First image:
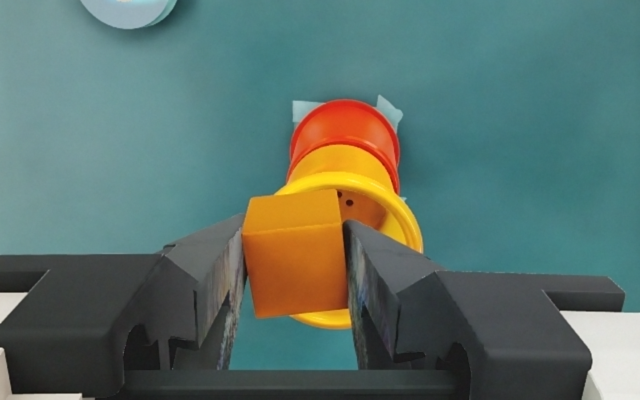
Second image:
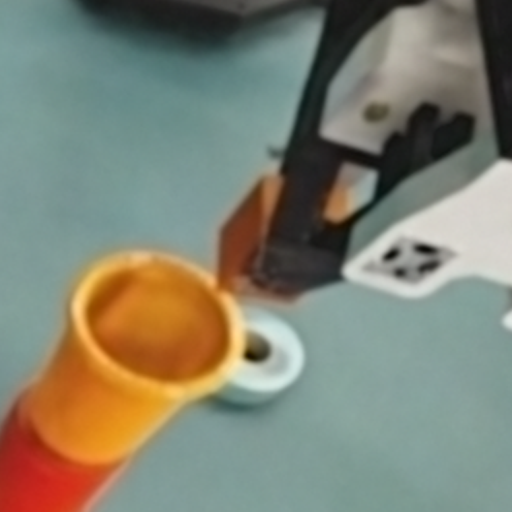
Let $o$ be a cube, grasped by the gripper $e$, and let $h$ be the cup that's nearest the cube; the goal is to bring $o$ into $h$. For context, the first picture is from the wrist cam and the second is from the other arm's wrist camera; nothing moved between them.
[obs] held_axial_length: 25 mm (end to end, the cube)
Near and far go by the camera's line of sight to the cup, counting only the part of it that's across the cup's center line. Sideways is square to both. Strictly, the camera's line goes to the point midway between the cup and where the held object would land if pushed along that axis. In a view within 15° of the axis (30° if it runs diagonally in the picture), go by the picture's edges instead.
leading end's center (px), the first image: (298, 231)
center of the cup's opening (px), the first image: (335, 258)
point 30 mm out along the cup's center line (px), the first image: (331, 306)
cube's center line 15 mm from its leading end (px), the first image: (297, 255)
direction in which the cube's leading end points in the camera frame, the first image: [-0.02, -0.36, 0.93]
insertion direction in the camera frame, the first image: [0.06, -0.36, 0.93]
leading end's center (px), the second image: (254, 267)
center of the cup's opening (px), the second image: (156, 318)
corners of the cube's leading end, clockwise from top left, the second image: (217, 229), (295, 242), (293, 307), (213, 293)
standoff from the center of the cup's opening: 21.4 mm
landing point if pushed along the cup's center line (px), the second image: (217, 311)
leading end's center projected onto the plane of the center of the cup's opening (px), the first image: (304, 204)
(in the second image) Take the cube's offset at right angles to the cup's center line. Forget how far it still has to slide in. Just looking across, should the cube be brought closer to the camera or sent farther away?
closer
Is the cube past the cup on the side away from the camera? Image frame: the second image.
Yes
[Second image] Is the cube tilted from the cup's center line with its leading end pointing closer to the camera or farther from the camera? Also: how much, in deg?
4° farther
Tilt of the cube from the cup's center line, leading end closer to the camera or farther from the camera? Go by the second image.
farther
